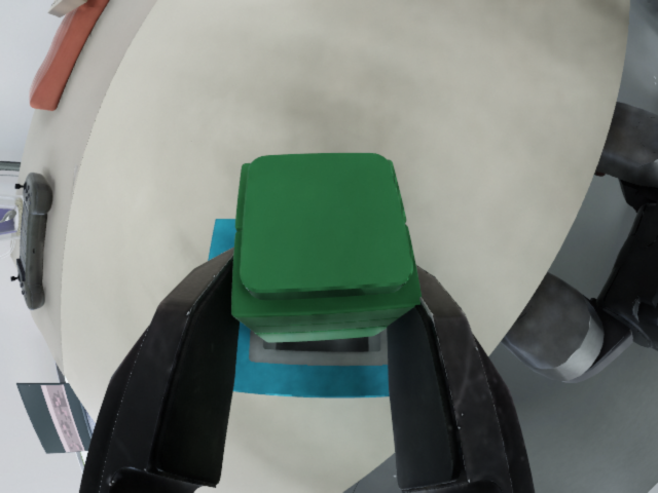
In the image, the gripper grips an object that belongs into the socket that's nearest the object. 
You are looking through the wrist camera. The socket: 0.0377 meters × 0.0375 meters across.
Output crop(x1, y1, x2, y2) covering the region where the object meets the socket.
crop(180, 160, 440, 420)
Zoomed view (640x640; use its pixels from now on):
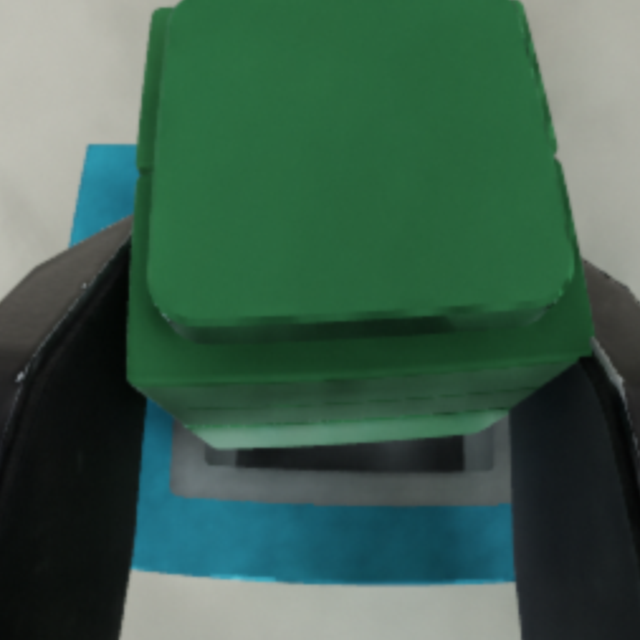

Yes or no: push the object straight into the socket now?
No. Tilt the object's tail end 2.3° to the left and 2.3° toward the bottom of the picture, pivoting on its leading end. Roll it 5.1° clockwise, as seen from its tail end. Then guide it straight in.

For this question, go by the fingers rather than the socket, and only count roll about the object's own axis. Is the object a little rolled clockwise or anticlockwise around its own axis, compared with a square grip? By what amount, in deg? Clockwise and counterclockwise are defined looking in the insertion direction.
5.6° anticlockwise

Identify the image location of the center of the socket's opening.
(352, 330)

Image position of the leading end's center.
(339, 314)

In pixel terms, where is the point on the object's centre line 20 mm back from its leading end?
(344, 254)

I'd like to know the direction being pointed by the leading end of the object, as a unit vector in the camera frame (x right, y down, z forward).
[-0.06, 0.42, 0.91]

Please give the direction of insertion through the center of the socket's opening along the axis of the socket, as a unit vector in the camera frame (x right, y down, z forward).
[-0.02, 0.38, 0.92]

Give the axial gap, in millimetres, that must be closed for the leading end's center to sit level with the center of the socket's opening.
Unclear from nearly end-on: probably 3 to 14 mm. A look from the side would help.

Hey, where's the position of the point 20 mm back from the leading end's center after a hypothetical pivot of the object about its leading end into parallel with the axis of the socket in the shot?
(335, 261)

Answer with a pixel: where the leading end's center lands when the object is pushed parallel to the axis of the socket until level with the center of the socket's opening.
(340, 329)

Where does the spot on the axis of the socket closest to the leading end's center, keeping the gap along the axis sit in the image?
(352, 315)
